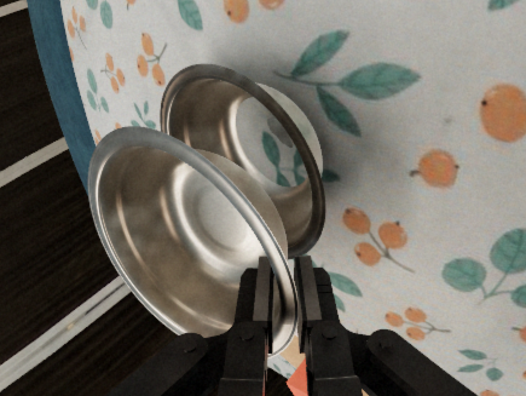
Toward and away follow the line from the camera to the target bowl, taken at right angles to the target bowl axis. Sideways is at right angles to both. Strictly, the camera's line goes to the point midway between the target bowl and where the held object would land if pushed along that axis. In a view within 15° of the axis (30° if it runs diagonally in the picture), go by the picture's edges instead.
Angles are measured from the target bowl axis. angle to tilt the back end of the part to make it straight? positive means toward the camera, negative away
-13°
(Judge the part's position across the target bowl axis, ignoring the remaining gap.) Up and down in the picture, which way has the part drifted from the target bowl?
Down
